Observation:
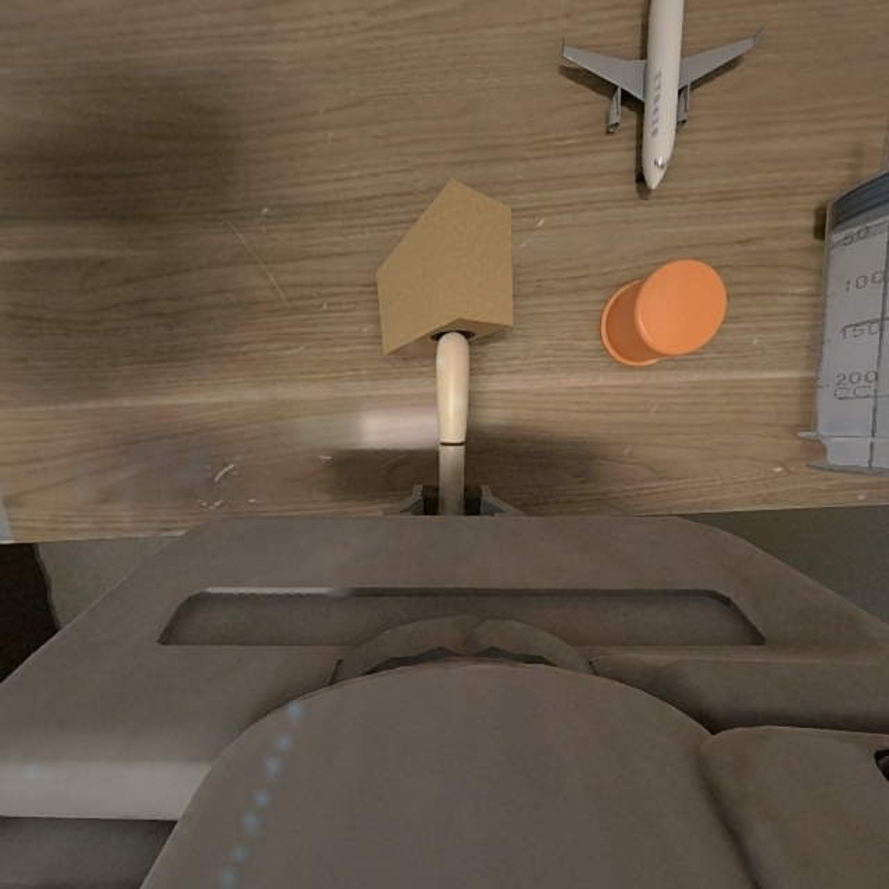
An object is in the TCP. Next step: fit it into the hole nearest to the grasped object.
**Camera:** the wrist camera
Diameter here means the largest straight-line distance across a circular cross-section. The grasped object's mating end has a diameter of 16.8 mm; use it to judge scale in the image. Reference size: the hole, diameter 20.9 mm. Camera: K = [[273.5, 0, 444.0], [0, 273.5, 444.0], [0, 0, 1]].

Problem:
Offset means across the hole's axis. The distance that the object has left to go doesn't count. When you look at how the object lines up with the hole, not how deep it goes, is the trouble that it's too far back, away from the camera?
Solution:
No
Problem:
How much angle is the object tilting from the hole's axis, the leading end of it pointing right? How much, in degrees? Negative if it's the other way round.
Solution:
4
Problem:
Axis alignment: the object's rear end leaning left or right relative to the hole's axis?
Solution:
Left
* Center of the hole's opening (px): (452, 336)
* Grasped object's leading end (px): (453, 332)
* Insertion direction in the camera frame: [-0.06, -0.99, -0.15]
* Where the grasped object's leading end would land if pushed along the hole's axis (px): (453, 329)
